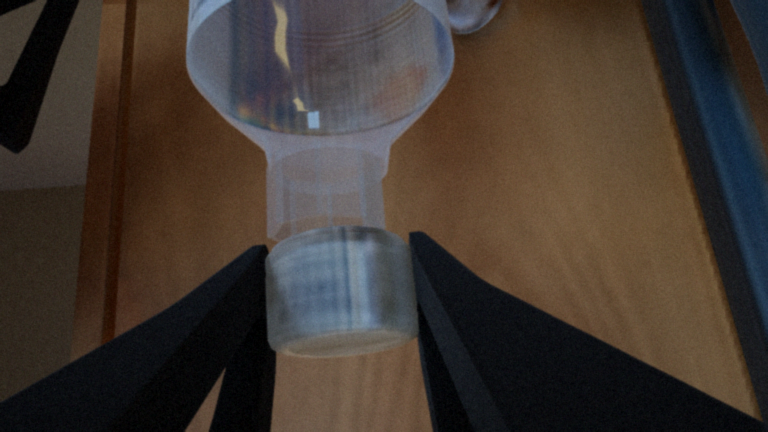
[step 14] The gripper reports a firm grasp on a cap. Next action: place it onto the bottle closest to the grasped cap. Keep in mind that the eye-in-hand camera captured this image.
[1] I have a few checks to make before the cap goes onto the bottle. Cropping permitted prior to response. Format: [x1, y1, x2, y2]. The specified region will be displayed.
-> [230, 180, 460, 410]
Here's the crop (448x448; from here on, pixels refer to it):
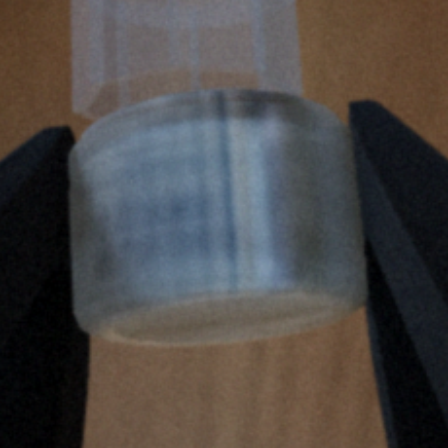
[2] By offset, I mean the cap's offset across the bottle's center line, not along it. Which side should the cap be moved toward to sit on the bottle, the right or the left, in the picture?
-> left
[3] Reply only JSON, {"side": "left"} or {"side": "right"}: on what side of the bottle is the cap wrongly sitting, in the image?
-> {"side": "right"}
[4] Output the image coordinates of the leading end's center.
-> (212, 135)
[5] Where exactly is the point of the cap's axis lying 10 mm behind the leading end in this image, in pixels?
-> (218, 228)
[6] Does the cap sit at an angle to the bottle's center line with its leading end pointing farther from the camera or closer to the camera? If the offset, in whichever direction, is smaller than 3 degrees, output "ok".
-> Farther
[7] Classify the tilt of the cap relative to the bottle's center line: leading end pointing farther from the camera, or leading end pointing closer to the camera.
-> Farther
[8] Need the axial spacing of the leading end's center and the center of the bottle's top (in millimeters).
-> 3.6
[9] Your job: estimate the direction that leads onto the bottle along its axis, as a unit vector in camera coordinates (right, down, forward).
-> [-0.08, -0.94, 0.33]
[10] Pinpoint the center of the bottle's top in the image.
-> (187, 103)
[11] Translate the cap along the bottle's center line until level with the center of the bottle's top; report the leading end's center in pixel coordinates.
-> (210, 102)
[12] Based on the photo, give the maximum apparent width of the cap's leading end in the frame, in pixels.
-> 261
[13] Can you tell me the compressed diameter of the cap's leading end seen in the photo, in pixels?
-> 91
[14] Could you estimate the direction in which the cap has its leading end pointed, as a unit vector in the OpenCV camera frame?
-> [-0.09, -0.92, 0.39]
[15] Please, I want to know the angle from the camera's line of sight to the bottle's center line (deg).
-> 72
